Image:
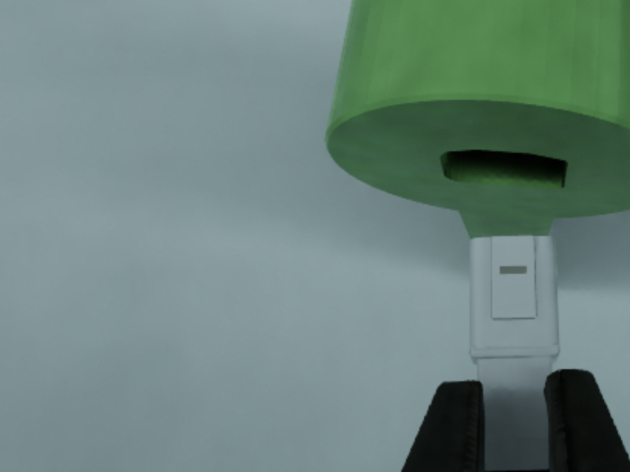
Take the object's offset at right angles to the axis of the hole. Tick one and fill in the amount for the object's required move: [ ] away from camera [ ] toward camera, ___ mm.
Toward camera, 2.8 mm
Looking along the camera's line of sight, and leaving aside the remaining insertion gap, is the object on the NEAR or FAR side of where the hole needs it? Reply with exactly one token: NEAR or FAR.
FAR
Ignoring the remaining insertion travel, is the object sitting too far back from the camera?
Yes.
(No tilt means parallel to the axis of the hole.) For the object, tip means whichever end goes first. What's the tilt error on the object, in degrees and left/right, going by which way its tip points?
3.4° left
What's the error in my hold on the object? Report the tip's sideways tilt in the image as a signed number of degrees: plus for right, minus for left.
-3.4°
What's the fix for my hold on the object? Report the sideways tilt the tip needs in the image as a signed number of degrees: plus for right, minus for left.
3.4°
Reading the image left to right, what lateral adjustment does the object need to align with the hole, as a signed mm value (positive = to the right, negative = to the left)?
-2.0 mm
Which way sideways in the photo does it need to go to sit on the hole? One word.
left
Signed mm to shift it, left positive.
2.0 mm
